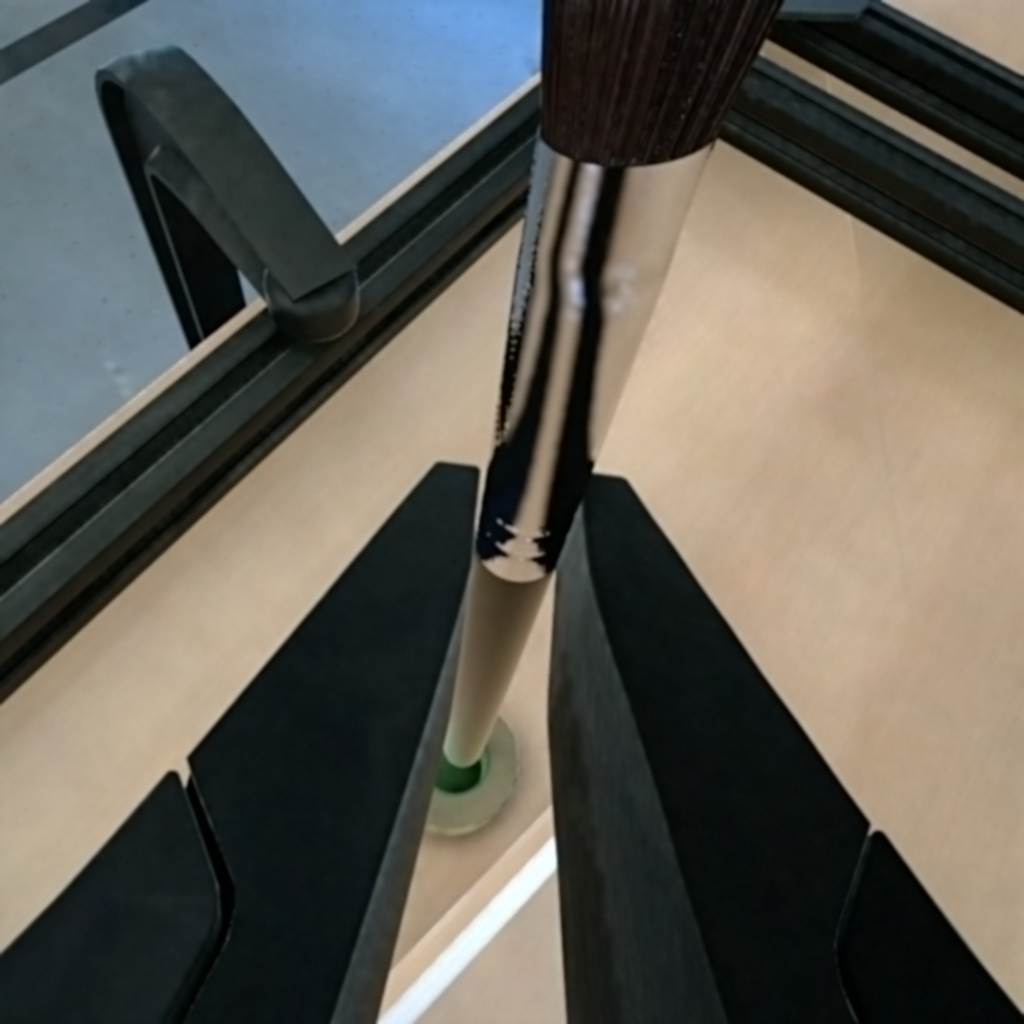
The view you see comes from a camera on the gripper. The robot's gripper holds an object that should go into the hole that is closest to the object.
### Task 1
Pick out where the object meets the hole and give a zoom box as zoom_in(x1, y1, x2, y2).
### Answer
zoom_in(400, 690, 550, 840)
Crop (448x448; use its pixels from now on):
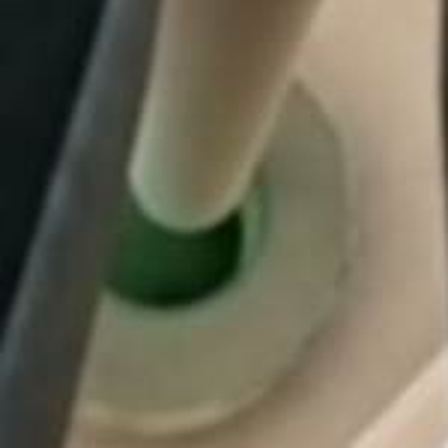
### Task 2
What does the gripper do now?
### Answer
It's lined up and straight, so slide it straight in.
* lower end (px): [186, 177]
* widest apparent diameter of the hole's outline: 195 px
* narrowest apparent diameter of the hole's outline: 188 px
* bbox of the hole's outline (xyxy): [70, 115, 258, 308]
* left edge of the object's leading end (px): [131, 176]
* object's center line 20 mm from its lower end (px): [209, 96]
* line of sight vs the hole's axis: 10 degrees
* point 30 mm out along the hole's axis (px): [197, 116]
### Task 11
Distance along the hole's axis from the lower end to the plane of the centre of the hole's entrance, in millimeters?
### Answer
Hard to tell when looking along the axis: roughly 3 to 21 mm. A look from the side would settle it.
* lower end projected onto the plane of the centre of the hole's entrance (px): [171, 218]
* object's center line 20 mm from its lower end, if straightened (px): [211, 107]
